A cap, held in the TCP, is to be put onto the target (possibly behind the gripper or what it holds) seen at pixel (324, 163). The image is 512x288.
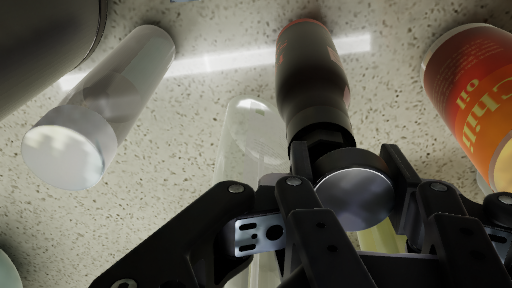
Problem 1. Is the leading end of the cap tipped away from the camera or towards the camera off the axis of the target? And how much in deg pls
2 degrees away
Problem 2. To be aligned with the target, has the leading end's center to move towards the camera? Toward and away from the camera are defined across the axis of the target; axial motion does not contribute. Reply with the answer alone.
No
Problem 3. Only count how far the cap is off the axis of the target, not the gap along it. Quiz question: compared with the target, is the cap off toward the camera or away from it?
Toward it
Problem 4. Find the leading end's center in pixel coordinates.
(347, 180)
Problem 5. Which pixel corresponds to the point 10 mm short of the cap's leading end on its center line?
(351, 197)
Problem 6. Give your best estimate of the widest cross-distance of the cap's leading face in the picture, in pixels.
83
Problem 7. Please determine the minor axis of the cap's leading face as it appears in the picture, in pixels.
65
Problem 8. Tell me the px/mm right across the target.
2.2
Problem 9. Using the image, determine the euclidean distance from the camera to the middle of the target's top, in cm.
17.8 cm
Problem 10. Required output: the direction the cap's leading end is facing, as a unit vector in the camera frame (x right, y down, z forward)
[0.06, -0.53, 0.85]
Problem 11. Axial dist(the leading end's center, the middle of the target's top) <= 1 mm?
No
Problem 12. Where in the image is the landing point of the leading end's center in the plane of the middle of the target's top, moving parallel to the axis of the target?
(340, 150)
